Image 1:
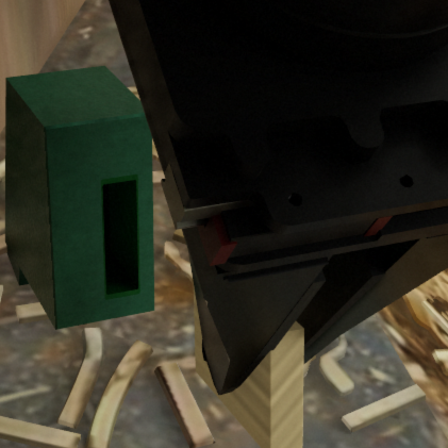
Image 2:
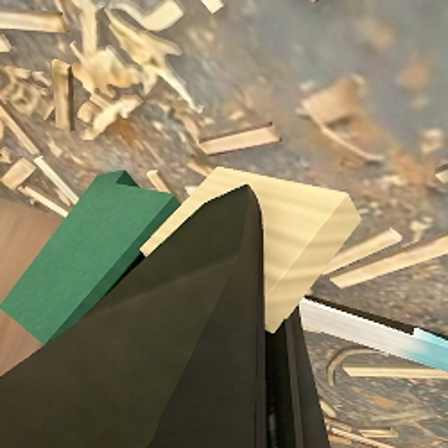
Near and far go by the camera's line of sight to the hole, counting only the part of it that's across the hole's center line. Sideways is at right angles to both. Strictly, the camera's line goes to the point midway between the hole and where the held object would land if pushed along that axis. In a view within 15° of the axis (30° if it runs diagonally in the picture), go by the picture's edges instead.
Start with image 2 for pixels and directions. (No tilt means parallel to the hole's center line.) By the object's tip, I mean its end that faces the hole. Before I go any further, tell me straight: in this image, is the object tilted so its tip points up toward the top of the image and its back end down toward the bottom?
Yes
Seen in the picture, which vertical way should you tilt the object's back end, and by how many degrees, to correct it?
Up, 4.5°
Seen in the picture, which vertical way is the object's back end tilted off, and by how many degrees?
Down, 4.5°
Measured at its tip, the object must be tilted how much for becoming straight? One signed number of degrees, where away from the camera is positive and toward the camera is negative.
-2.3°
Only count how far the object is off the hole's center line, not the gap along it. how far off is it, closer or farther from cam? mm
closer, 7 mm
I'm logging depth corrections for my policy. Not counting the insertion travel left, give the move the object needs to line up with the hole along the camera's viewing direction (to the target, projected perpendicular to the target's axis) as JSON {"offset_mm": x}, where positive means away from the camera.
{"offset_mm": 7}
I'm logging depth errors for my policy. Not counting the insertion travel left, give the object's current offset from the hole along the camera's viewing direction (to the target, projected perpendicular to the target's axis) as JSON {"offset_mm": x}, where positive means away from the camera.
{"offset_mm": -7}
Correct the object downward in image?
Yes
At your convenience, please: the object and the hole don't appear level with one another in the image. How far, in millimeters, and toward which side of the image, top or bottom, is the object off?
Toward the top, 18 mm
